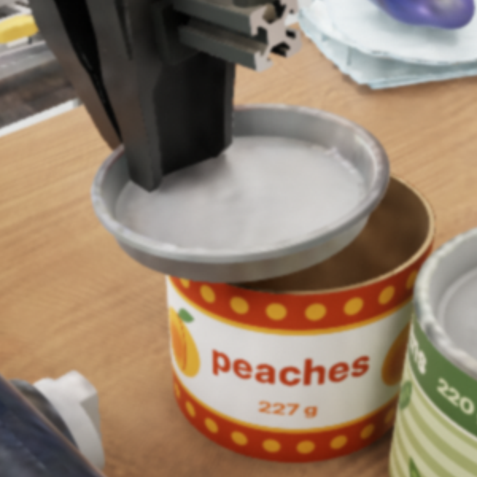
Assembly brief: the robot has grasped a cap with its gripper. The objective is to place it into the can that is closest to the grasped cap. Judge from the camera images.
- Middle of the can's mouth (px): [296, 217]
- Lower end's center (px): [238, 205]
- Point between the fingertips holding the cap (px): [166, 156]
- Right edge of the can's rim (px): [430, 216]
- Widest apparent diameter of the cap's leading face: 263 px
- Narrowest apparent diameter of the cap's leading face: 138 px
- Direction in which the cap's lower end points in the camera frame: [0.15, 0.73, 0.66]
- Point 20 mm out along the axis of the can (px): [299, 141]
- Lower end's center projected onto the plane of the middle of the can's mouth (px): [238, 239]
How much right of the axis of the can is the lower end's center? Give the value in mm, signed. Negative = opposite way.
-13.7
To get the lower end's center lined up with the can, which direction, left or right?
Right
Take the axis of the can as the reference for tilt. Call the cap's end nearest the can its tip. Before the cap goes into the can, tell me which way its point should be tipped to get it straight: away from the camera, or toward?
Toward
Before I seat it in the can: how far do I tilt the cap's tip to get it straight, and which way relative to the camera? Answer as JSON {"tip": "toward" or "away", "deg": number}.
{"tip": "toward", "deg": 1.6}
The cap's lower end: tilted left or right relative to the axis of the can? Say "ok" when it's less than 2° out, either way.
Right
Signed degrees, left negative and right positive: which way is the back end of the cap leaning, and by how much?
-3.0°
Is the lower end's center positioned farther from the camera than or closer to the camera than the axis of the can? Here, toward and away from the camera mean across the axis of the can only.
Closer
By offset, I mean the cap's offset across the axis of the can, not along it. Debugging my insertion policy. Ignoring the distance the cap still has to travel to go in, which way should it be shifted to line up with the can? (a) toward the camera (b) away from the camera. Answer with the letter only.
b
